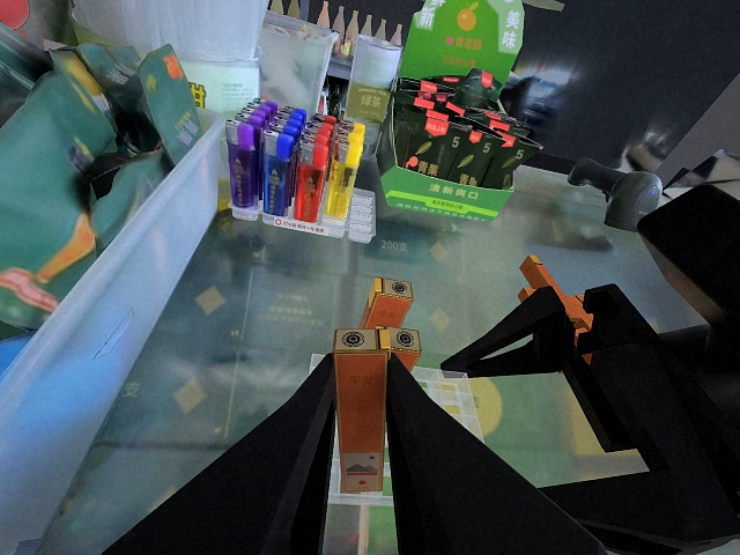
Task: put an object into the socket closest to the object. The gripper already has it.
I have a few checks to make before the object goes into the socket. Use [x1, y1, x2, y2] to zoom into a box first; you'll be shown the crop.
[270, 390, 410, 530]
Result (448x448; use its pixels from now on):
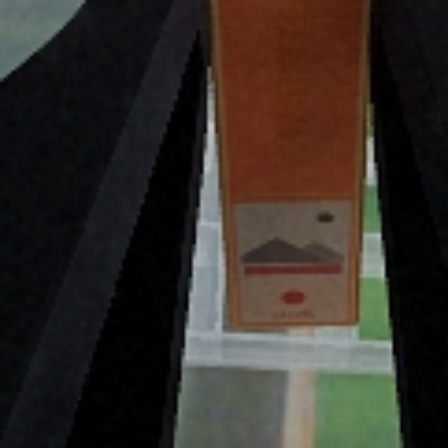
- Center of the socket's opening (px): (288, 281)
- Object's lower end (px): (293, 286)
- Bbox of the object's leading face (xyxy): [228, 244, 359, 332]
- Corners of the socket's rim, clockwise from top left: (226, 227), (349, 236), (352, 338), (221, 331)
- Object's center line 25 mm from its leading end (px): (292, 178)
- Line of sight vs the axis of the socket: 20°
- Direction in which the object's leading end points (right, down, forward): [-0.01, 0.86, 0.51]
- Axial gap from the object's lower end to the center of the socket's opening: 5 mm
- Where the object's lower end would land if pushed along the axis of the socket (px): (285, 298)
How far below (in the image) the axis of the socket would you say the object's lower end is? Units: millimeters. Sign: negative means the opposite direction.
2
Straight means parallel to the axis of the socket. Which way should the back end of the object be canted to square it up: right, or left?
It should be canted right.
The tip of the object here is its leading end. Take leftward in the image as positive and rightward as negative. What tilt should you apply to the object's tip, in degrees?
13°
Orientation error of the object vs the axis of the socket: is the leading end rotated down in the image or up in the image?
Down
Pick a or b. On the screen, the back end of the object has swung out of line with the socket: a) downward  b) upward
b
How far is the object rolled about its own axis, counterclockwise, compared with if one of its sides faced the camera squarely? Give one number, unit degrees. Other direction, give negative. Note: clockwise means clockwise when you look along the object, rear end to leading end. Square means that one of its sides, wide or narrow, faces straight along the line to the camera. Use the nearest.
0
